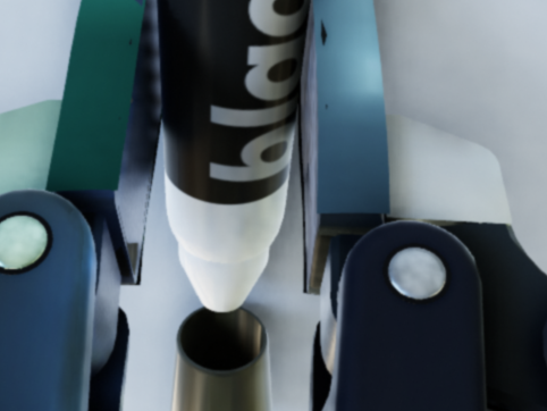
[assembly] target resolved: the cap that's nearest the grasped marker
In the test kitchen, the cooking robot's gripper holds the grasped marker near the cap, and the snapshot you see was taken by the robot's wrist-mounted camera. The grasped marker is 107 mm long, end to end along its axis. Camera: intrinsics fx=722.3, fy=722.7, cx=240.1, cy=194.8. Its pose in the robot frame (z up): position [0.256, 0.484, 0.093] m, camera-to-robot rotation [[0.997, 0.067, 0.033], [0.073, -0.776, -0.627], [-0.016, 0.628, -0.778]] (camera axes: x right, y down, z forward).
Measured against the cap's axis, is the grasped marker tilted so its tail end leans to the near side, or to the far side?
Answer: near side

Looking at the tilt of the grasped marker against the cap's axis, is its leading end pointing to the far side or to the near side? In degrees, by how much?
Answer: far side, 3 degrees

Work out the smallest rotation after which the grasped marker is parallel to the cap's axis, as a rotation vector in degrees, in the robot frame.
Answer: [-3, 0, 1]

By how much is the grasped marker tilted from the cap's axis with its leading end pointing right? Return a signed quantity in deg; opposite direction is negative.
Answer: -1

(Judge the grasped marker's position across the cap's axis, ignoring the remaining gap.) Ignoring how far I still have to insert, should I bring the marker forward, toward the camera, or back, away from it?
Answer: I should bring it forward.

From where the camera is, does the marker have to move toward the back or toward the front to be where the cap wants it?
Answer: front

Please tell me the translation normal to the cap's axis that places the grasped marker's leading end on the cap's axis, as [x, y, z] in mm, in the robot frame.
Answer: [0.1, 0.0, 2.2]

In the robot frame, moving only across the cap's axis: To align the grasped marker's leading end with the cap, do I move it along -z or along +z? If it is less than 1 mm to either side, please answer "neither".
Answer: +z

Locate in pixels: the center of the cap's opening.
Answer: (222, 336)

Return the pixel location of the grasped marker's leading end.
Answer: (222, 293)

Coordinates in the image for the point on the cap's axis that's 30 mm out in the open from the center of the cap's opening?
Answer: (223, 203)

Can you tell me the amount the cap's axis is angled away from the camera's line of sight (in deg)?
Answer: 40 degrees

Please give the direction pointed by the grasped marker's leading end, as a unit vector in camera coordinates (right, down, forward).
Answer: [-0.04, 0.75, 0.66]

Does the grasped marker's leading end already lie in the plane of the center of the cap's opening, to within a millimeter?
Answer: no

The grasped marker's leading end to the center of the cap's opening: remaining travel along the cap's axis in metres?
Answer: 0.0085 m

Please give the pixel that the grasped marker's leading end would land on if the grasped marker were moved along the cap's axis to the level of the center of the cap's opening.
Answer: (221, 327)
